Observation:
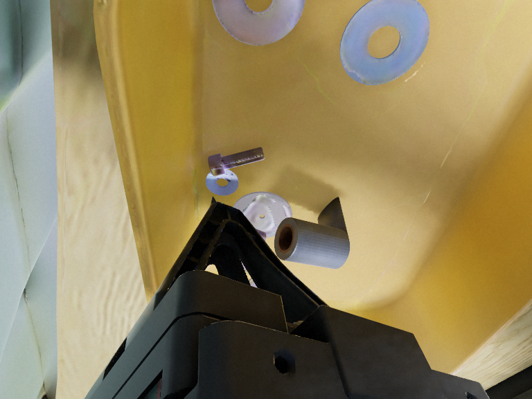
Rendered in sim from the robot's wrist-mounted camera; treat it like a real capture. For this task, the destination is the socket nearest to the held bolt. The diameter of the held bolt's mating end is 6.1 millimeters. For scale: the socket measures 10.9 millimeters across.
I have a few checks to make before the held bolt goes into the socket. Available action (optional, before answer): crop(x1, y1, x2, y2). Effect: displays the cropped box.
crop(230, 180, 330, 280)
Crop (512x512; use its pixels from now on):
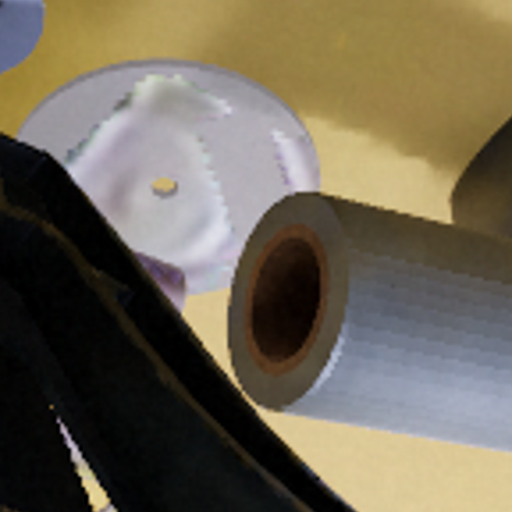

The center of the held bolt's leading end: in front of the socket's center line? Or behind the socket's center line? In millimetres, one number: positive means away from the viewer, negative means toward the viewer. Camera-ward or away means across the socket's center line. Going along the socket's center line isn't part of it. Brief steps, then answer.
Leading end at [171, 301], socket at [284, 299]
Gap along the axis ≈ 7.2 mm
Pushed straight in, it lands at [240, 314]
Its miss has a component of 40.6 px away from the viewer
Scale that way ≈ 5.89 px/mm
Offset = 40.6 / 5.89 = 6.9 mm
Answer: +6.9

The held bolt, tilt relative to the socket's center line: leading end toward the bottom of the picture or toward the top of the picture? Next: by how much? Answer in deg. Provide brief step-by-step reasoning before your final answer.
Leading end at [171, 301]
10 mm back along its center line: [75, 267]
If it were straight, that would be at [71, 281]
The difference has a component of 14.1 px toward the top of the picture
At about 11.69 px/mm, that's 14.1 / 11.69 = 1.2 mm
Its back end leans asin(1.2 / 10) = 7° that way, so its leading end points toward the bottom of the picture
Answer: 7° down
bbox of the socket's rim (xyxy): [250, 237, 321, 362]
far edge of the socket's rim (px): [252, 293]
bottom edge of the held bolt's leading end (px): [161, 334]
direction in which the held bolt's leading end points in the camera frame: [0.83, 0.34, 0.45]
